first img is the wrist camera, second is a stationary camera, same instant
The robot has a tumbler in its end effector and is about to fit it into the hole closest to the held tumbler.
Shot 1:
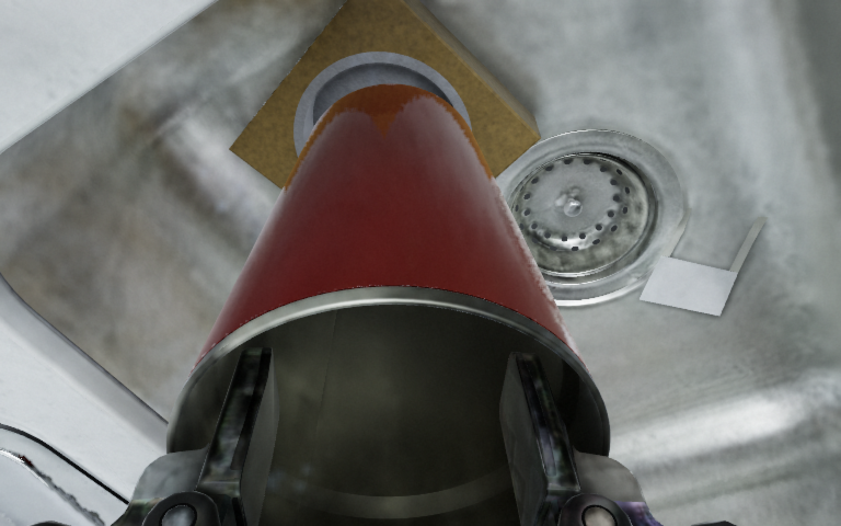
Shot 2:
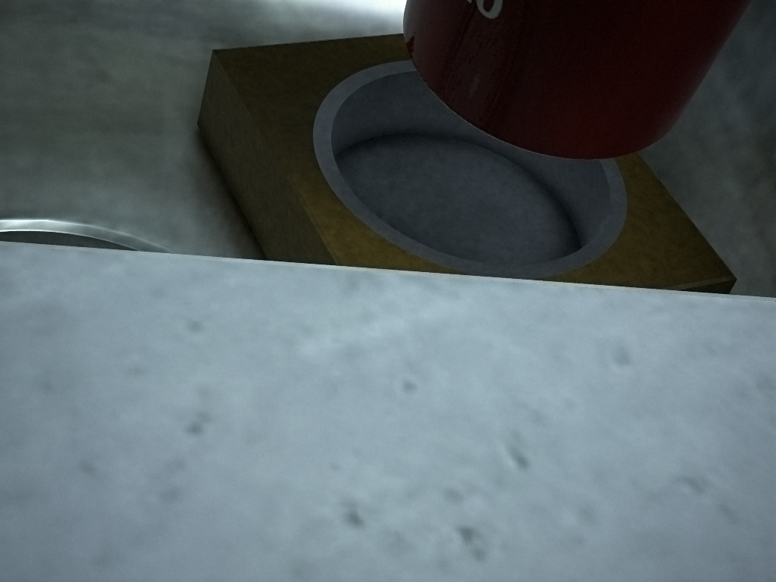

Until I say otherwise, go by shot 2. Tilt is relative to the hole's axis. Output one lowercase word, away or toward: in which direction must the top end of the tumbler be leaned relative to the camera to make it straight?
away

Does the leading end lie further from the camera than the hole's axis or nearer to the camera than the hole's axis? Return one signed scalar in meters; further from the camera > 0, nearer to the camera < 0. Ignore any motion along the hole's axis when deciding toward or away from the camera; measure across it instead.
-0.0093

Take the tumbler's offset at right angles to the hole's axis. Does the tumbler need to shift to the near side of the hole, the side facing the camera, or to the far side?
far

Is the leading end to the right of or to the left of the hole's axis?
right

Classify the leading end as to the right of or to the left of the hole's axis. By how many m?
right, 0.0074 m

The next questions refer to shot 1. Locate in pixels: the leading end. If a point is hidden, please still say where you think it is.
(392, 168)

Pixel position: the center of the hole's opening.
(382, 143)

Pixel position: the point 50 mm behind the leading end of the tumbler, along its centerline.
(392, 233)

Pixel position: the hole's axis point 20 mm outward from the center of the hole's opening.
(378, 161)

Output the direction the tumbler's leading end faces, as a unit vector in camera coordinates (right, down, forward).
[-0.04, -0.56, 0.83]

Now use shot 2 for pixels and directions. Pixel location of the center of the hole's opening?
(472, 162)

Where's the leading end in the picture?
(544, 57)

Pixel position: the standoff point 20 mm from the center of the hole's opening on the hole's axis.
(494, 102)

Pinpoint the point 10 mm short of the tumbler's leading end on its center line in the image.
(557, 25)

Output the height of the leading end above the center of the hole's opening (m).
0.0437 m

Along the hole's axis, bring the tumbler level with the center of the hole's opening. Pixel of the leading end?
(491, 193)

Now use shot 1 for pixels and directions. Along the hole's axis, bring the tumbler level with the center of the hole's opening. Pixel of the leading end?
(400, 126)

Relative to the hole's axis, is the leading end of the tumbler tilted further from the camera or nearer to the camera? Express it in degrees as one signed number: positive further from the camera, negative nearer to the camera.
2
